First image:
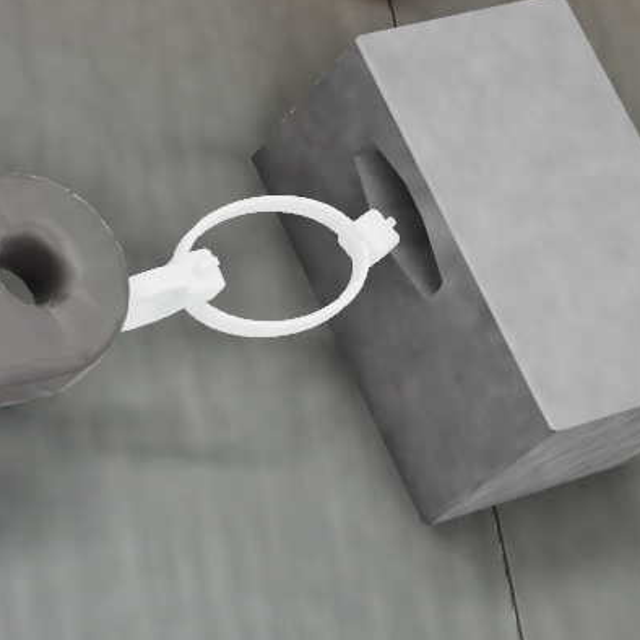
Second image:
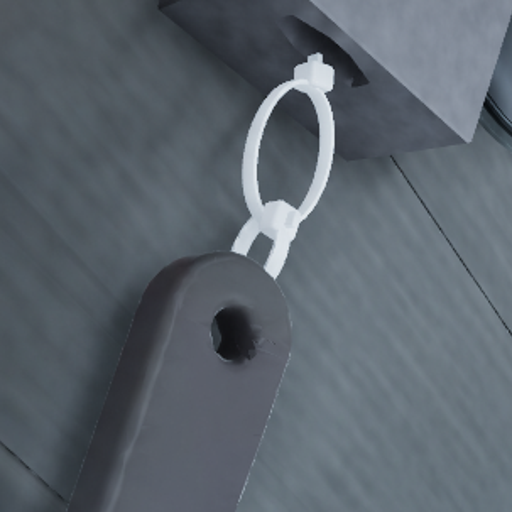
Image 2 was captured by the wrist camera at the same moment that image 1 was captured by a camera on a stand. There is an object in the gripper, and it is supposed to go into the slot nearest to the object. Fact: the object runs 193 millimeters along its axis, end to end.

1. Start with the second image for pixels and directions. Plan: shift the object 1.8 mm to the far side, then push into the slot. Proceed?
No. That move goes the wrong way. Move the object 1.8 mm to the near side. Then push it straight in.
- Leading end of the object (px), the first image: (394, 234)
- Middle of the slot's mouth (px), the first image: (397, 219)
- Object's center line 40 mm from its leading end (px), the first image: (83, 310)
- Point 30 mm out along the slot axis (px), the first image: (162, 278)
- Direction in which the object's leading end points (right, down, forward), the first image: [0.88, -0.19, 0.44]
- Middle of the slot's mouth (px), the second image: (323, 52)
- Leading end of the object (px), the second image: (320, 59)
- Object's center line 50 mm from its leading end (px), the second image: (218, 363)
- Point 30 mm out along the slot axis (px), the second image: (257, 229)
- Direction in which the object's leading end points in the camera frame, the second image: [0.31, -0.90, 0.30]
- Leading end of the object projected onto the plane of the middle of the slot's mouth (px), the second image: (320, 58)
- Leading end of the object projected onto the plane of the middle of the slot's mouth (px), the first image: (395, 233)
